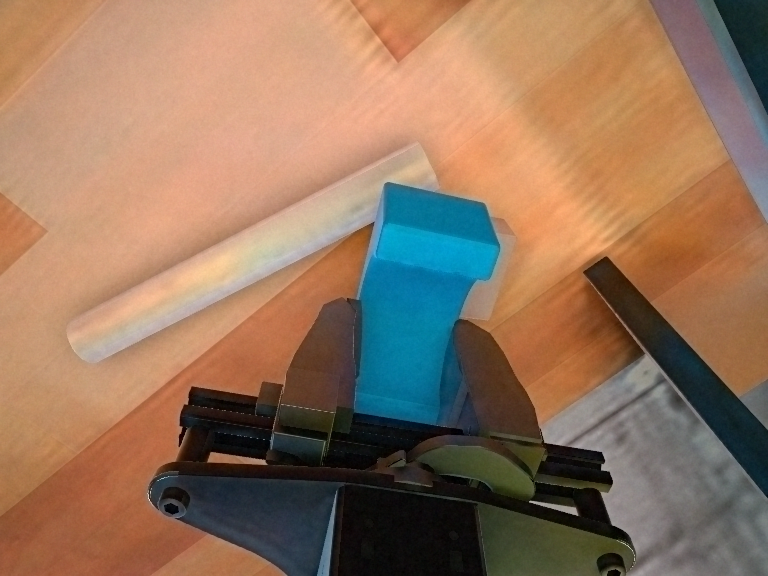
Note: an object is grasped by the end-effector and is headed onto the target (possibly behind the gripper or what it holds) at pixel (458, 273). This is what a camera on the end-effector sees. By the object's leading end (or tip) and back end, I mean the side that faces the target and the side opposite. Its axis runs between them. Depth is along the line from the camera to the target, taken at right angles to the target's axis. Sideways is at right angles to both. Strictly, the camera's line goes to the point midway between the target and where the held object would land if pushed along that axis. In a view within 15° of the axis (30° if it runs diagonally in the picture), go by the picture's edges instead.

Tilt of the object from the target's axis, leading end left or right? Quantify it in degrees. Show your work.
Leading end at [409, 285]
20 mm back along its center line: [411, 320]
If it were straight, that would be at [421, 320]
The difference has a component of 8.9 px left
At about 3.73 px/mm, that's 8.9 / 3.73 = 2.4 mm
Its back end leans asin(2.4 / 20) = 7° that way, so its leading end points right
=> Right, 7°
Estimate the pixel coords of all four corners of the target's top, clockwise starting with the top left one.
[423, 220], [518, 235], [490, 321], [400, 310]
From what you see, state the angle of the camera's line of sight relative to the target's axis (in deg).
30°
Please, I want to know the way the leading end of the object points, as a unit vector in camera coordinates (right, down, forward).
[0.01, -0.48, 0.88]
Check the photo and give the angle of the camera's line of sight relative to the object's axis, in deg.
28°
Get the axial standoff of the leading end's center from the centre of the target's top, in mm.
3.1 mm
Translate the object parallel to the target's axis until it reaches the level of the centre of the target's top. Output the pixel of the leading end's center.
[408, 280]
